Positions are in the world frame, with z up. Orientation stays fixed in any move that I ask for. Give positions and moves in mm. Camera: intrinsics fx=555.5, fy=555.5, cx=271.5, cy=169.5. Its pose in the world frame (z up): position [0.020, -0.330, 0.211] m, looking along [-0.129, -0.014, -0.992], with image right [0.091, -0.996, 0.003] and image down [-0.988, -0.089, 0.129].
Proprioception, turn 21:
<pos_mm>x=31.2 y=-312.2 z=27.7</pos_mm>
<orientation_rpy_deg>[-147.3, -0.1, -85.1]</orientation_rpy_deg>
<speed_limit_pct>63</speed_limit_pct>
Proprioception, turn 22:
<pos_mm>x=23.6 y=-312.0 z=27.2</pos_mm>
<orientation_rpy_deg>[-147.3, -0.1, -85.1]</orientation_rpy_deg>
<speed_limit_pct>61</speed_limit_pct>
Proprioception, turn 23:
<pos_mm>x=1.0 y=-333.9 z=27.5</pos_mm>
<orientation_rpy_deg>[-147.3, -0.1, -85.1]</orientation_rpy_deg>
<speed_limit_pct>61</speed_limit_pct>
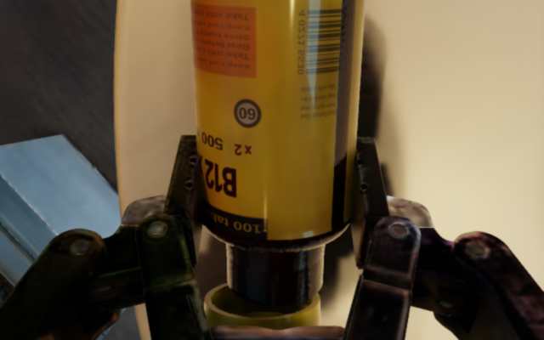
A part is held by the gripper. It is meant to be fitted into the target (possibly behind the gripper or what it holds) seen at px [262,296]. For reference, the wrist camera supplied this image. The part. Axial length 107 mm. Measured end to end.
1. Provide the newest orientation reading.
[-147.3, -0.1, -85.1]

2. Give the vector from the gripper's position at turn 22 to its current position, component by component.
x=-22.6 y=-21.9 z=0.3
